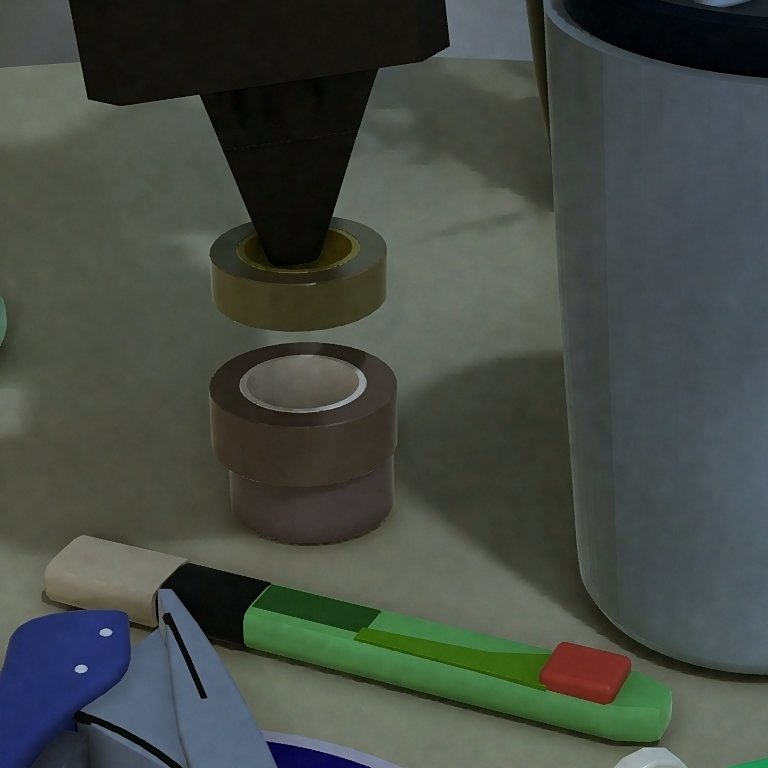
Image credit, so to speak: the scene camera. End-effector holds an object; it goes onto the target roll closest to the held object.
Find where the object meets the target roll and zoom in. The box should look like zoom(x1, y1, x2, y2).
zoom(80, 150, 420, 490)
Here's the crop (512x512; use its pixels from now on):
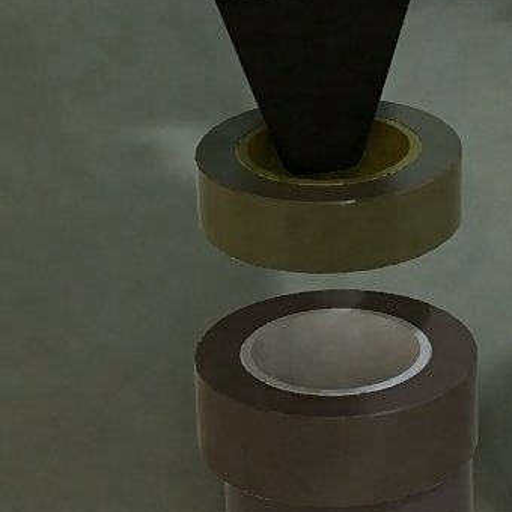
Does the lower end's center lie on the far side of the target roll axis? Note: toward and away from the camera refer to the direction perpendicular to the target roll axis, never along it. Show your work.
Lower end at (331, 218), target roll at (335, 349)
Gap along the axis ≈ 19.3 mm
Pushed straight on, it lands at (334, 338)
Its miss has a component of 11.7 px away from the camera
Scale that way ≈ 3.12 px/mm
Offset = 11.7 / 3.12 = 3.7 mm
=> yes
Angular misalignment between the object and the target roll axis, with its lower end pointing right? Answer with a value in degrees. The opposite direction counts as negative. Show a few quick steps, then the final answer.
Lower end at (331, 218)
10 mm back along its center line: (328, 154)
If it were straight, that would be at (329, 154)
The difference has a component of 0.6 px left
At about 7.06 px/mm, that's 0.6 / 7.06 = 0.1 mm
Its tail end leans asin(0.1 / 10) = 1° that way, so its lower end points right
=> 1
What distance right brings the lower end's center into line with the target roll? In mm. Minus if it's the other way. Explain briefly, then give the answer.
Lower end at (331, 218), target roll at (335, 349)
Gap along the axis ≈ 19.3 mm
Pushed straight on, it lands at (334, 338)
Its miss has a component of 0.7 px left
Scale that way ≈ 6.88 px/mm
Offset = 0.7 / 6.88 = 0.1 mm
=> 0.1
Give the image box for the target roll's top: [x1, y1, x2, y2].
[194, 288, 477, 417]
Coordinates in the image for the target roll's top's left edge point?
(192, 353)
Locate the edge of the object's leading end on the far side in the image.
(329, 165)
